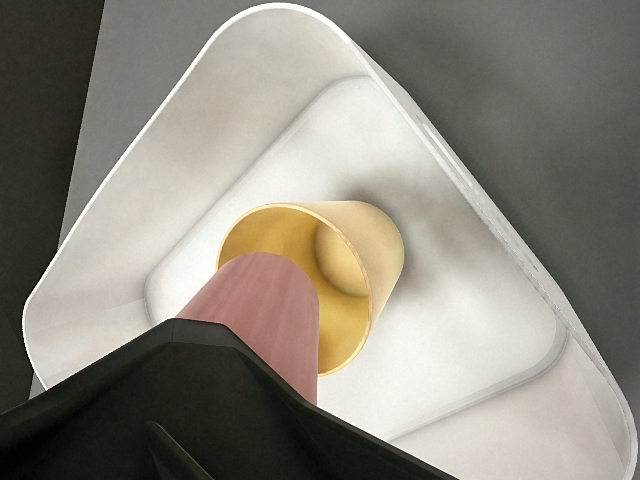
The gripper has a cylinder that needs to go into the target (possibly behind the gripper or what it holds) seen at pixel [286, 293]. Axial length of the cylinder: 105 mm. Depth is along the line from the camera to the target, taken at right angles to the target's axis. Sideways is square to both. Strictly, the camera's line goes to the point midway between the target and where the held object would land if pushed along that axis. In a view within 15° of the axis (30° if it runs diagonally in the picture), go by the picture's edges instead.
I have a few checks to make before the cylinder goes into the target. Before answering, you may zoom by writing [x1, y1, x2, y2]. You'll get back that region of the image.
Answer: [100, 110, 460, 470]
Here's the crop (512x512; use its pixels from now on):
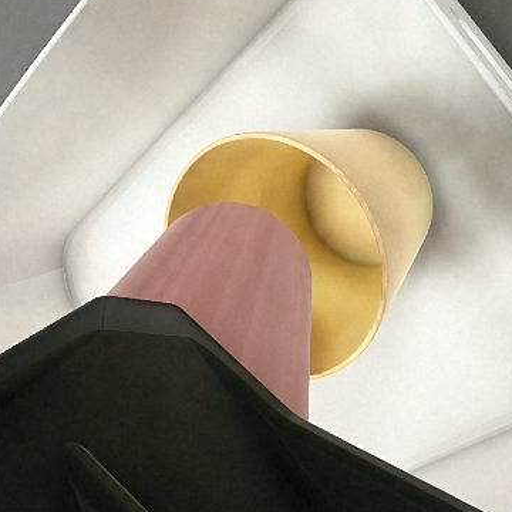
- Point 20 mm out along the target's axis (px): [225, 285]
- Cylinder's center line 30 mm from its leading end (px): [211, 327]
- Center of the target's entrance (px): [264, 261]
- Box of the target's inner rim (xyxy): [166, 139, 381, 376]
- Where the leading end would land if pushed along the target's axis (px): [264, 260]
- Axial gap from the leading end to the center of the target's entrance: 17.3 mm
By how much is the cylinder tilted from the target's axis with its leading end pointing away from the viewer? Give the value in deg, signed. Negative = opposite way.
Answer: 23.9
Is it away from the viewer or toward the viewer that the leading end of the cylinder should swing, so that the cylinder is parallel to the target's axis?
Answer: Toward
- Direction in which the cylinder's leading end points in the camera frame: [0.01, -0.19, 0.98]
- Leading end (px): [230, 280]
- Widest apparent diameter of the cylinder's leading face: 163 px
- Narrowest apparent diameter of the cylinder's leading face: 154 px
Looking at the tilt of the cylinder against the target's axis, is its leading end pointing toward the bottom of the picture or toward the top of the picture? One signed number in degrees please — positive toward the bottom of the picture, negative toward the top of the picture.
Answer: -12.7
